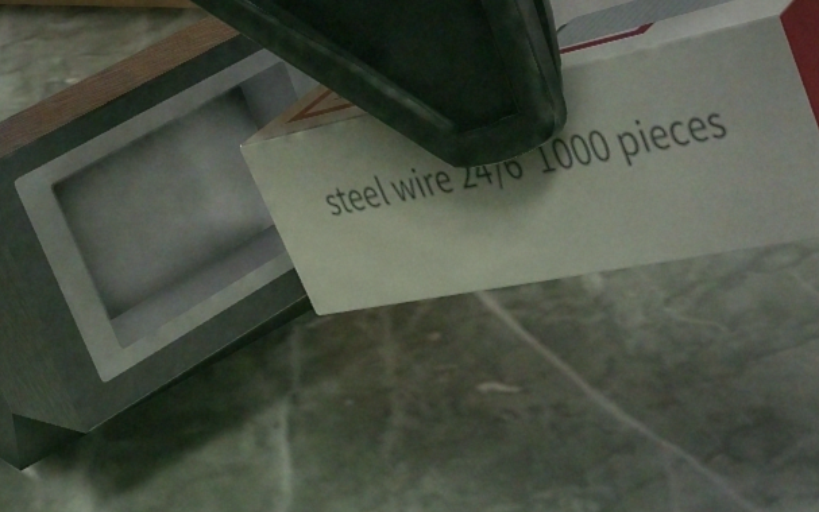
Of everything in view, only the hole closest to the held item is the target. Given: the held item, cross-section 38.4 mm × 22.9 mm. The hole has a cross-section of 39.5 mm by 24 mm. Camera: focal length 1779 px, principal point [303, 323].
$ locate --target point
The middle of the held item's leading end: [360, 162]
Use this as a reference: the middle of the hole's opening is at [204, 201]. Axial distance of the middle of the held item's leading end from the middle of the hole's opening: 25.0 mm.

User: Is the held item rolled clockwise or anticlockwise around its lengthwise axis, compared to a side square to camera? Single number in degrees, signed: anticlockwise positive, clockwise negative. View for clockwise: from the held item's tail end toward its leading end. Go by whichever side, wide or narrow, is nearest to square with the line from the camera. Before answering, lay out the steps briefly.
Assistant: Across its leading end, its midline runs from [323, 79] to [395, 242]
Square to the camera, that would run from [340, 72] to [379, 251]
So it's rolled about 18° anticlockwise
=> 18

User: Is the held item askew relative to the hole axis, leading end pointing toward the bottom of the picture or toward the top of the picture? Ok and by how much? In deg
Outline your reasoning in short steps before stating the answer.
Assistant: Leading end at [360, 162]
50 mm back along its center line: [721, 81]
If it were straight, that would be at [653, 164]
The difference has a component of 88.1 px toward the top of the picture
At about 9.67 px/mm, that's 88.1 / 9.67 = 9.1 mm
Its tail end leans asin(9.1 / 50) = 10° that way, so its leading end points toward the bottom of the picture
=> Down, 10°

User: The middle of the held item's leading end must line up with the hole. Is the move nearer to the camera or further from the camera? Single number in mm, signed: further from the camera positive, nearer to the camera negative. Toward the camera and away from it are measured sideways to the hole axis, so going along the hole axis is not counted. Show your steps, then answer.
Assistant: Leading end at [360, 162], hole at [204, 201]
Gap along the axis ≈ 25.0 mm
Pushed straight in, it lands at [250, 161]
Its miss has a component of 45.7 px further from the camera
Scale that way ≈ 6.26 px/mm
Offset = 45.7 / 6.26 = 7.3 mm
=> -7.3

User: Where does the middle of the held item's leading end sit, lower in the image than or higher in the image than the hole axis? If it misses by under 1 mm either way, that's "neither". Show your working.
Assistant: Leading end at [360, 162], hole at [204, 201]
Gap along the axis ≈ 25.0 mm
Pushed straight in, it lands at [250, 161]
Its miss has a component of 41.3 px toward the top of the picture
Scale that way ≈ 7.41 px/mm
Offset = 41.3 / 7.41 = 5.6 mm
=> Higher

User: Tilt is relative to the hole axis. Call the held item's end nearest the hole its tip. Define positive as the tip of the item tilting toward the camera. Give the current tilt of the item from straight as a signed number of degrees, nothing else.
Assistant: 14

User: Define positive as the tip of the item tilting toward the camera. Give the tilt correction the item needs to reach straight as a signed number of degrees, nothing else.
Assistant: -14

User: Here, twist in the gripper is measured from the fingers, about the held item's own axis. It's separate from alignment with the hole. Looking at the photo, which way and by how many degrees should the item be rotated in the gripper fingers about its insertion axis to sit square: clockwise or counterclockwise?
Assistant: clockwise, 5°

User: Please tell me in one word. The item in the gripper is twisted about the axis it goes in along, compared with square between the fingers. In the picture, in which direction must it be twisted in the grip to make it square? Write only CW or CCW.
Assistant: CW

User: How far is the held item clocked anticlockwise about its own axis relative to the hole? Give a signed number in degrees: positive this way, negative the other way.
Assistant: 2

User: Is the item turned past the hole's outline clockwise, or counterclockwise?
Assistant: counterclockwise
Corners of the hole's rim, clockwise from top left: [49, 185], [283, 59], [343, 216], [121, 350]
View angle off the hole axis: 32°
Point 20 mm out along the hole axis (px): [288, 205]
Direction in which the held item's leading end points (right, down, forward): [-0.75, 0.11, 0.66]
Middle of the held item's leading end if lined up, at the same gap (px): [311, 206]
